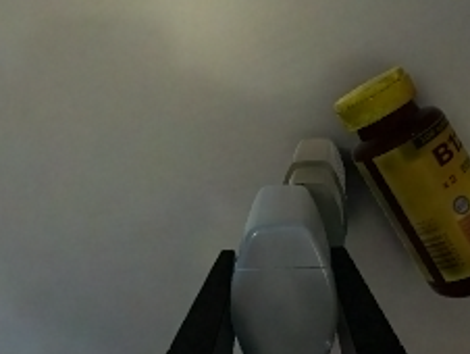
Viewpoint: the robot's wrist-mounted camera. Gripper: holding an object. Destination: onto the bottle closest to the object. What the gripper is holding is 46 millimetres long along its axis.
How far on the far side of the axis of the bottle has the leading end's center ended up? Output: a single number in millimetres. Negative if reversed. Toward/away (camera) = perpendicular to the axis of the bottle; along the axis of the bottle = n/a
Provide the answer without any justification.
3.9

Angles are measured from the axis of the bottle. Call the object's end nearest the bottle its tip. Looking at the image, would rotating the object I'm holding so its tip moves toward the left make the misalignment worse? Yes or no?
Yes

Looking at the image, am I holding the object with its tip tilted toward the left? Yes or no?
Yes

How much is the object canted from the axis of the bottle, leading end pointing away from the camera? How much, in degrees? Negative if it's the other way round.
1.1

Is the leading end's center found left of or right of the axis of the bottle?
left

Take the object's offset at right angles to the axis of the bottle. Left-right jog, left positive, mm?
-8.1 mm
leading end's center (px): (285, 247)
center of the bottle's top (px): (310, 237)
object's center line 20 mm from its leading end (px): (285, 269)
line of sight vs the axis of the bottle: 19.6 deg
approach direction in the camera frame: [0.13, -0.10, 0.99]
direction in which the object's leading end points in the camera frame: [0.05, -0.10, 0.99]
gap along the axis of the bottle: 4.6 mm
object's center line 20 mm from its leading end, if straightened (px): (280, 270)
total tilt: 4.6 deg
